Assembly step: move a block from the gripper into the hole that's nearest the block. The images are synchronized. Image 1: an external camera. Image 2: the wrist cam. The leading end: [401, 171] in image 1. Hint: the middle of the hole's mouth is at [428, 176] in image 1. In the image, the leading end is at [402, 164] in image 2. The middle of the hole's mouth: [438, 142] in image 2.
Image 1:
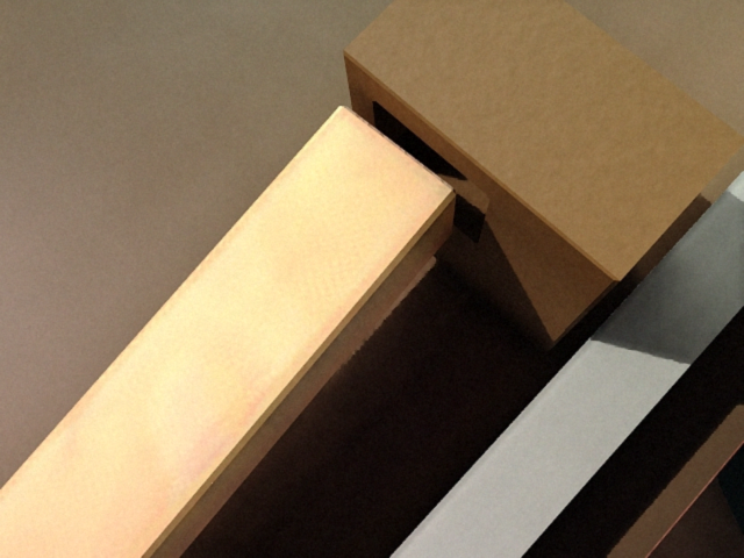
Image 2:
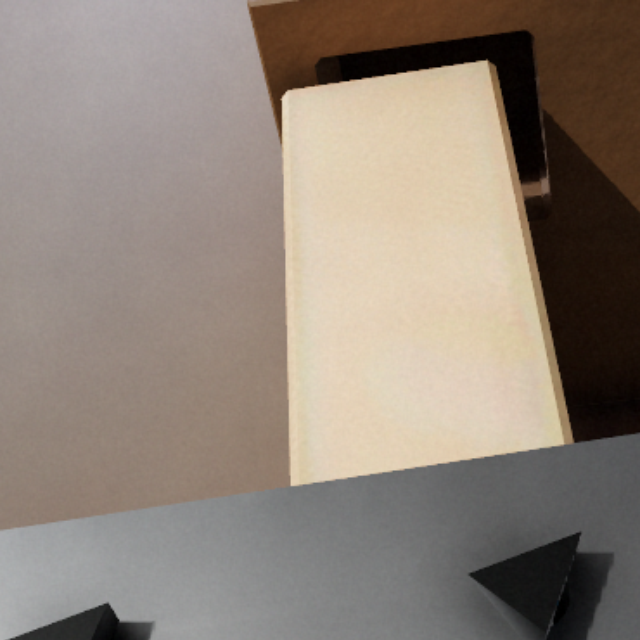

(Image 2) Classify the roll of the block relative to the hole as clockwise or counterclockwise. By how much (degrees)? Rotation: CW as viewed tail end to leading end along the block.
1° clockwise

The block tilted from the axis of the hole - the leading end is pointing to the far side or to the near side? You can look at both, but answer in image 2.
near side

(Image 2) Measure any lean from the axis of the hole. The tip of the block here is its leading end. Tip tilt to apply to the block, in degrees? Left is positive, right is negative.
-3°

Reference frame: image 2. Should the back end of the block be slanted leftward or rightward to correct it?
It should be slanted leftward.

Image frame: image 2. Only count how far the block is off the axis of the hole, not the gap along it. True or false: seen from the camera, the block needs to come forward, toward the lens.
True

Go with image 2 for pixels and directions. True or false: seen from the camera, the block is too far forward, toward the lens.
False
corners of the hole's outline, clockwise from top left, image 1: [372, 98], [490, 197], [477, 245], [378, 159]
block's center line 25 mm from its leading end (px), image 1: [334, 249]
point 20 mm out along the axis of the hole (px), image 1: [370, 236]
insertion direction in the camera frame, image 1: [0.69, -0.71, 0.15]
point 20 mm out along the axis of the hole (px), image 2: [441, 211]
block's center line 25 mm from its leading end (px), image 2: [413, 258]
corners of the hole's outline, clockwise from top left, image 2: [313, 58], [533, 28], [553, 218], [352, 244]
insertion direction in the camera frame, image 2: [-0.03, -0.70, 0.72]
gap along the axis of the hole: 2.8 mm
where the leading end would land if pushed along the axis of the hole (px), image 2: [402, 155]
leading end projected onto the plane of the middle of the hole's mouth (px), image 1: [409, 163]

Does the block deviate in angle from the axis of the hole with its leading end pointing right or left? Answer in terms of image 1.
left

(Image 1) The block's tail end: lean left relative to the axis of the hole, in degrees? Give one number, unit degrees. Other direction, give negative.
-4

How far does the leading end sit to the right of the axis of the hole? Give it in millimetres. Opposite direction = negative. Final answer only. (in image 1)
-5.6

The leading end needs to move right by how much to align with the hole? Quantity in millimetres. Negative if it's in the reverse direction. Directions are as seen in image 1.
5.6
